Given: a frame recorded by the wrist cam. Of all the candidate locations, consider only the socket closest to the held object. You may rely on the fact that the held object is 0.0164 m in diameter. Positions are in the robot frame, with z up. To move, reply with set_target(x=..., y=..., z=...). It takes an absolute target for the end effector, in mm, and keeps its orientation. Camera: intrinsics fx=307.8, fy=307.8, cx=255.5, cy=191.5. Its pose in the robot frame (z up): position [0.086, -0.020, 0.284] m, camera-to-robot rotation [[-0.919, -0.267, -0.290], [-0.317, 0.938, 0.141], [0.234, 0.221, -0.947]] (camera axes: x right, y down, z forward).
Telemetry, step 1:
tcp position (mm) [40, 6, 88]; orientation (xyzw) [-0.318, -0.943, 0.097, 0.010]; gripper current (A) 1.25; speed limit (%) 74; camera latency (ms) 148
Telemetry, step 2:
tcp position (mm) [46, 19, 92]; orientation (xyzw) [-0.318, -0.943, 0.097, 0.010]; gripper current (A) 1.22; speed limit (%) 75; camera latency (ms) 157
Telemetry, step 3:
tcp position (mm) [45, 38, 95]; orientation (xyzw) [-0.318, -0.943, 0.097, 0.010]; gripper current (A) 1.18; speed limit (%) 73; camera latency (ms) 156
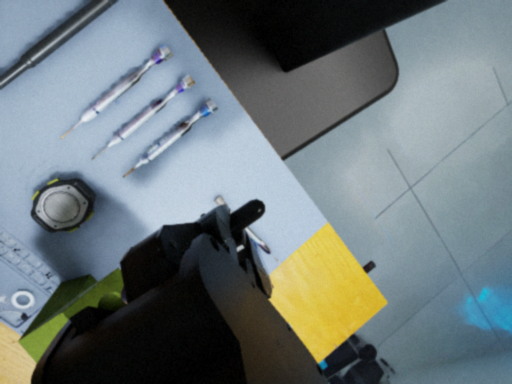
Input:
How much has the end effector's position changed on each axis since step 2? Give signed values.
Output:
[-1, 19, 3]
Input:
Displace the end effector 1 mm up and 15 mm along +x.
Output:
set_target(x=60, y=38, z=96)
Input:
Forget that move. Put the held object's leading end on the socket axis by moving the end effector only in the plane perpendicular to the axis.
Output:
set_target(x=42, y=39, z=93)
